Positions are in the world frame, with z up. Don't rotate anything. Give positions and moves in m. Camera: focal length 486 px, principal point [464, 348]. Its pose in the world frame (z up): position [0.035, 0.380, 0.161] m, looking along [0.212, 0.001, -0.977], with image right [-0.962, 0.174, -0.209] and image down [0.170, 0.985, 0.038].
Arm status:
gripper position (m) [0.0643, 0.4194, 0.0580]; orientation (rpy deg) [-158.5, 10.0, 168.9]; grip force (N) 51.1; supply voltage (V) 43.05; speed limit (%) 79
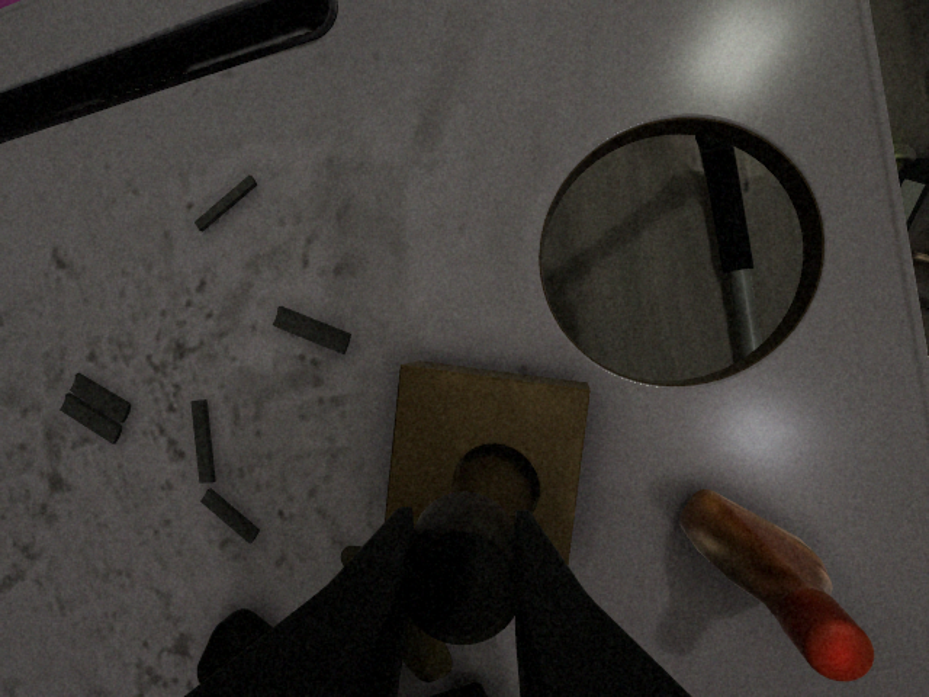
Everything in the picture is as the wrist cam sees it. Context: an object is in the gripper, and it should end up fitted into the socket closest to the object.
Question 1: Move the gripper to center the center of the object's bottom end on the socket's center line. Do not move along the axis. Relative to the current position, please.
[-0.0027, -0.0021, 0.0000]
